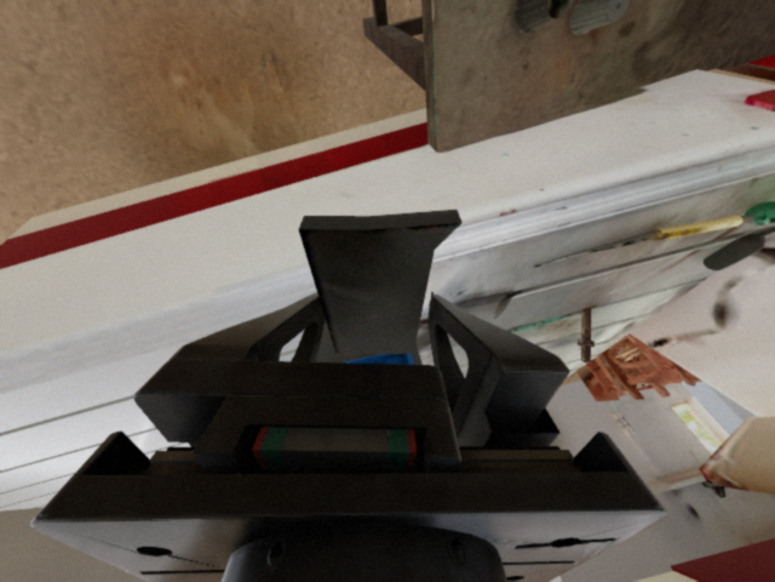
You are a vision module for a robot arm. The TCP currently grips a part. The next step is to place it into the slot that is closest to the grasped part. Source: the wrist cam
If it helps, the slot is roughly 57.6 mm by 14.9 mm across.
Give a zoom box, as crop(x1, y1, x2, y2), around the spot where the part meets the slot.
crop(210, 140, 540, 470)
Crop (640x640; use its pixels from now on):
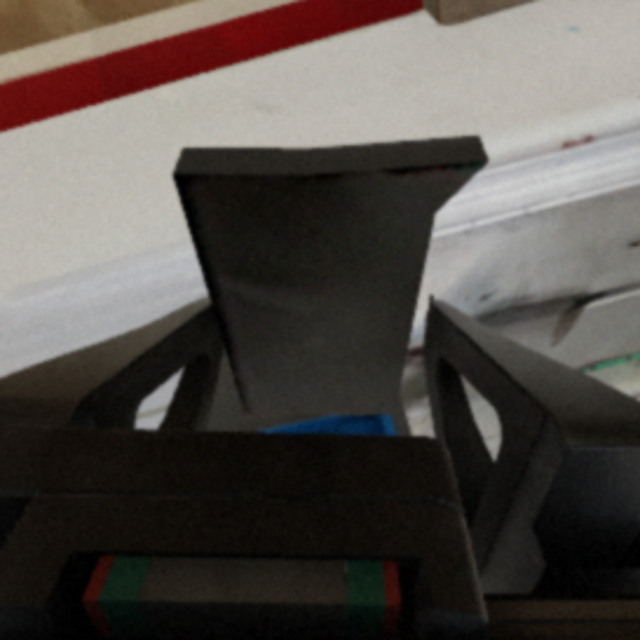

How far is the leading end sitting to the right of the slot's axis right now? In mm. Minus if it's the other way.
1.3

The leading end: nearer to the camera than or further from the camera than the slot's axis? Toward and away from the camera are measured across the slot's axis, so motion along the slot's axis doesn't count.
Nearer

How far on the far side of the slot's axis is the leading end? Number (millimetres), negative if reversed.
-11.4

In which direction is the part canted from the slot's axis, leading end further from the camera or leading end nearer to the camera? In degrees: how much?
Nearer, 4.4°

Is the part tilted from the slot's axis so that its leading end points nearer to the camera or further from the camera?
Nearer

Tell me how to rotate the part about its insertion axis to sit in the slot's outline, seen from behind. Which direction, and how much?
Counterclockwise, 10.9 degrees
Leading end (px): [320, 403]
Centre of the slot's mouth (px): [322, 435]
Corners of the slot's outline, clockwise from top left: [259, 433], [379, 408], [387, 437], [262, 464]
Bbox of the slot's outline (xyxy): [259, 408, 387, 464]
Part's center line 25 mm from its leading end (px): [315, 363]
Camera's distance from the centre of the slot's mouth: 23.0 cm
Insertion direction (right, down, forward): [0.03, 0.61, 0.79]
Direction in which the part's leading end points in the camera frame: [0.03, 0.67, 0.74]

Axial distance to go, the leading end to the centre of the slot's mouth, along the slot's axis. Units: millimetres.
Unclear at this size: probably 47 to 71 mm. A closer look would settle it.
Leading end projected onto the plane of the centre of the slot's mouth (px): [329, 459]
